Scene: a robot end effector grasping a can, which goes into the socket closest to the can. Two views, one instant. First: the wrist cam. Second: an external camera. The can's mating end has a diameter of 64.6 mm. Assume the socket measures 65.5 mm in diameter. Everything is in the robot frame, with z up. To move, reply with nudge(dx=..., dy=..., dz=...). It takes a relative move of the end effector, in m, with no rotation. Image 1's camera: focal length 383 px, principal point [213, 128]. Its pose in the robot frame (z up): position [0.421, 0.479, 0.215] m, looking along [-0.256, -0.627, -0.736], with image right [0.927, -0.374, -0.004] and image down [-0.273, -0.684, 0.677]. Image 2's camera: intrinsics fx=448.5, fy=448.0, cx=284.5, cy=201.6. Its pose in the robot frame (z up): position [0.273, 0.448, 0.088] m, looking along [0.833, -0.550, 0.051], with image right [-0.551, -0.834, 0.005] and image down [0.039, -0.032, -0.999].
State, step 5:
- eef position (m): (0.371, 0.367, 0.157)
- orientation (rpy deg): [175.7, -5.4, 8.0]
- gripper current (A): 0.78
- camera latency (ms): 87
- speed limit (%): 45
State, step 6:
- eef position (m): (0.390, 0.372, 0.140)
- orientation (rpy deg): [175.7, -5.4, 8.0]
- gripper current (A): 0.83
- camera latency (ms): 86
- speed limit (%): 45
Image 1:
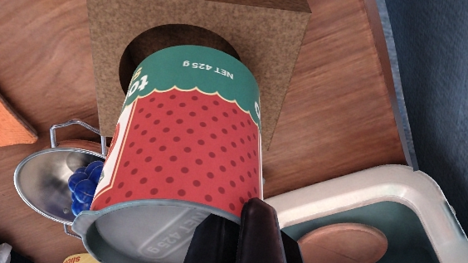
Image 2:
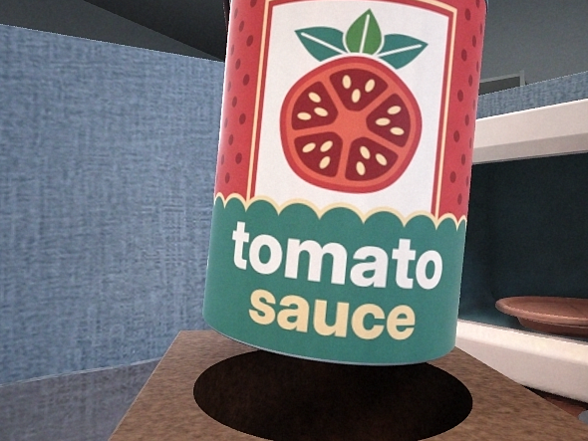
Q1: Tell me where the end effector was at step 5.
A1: (0.371, 0.367, 0.157)
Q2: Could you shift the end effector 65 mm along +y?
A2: nudge(dx=0.000, dy=0.065, dz=0.000)
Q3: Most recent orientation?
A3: [175.7, -5.4, 8.0]
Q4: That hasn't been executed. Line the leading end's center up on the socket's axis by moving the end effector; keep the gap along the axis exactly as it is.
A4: nudge(dx=-0.006, dy=0.004, dz=0.000)
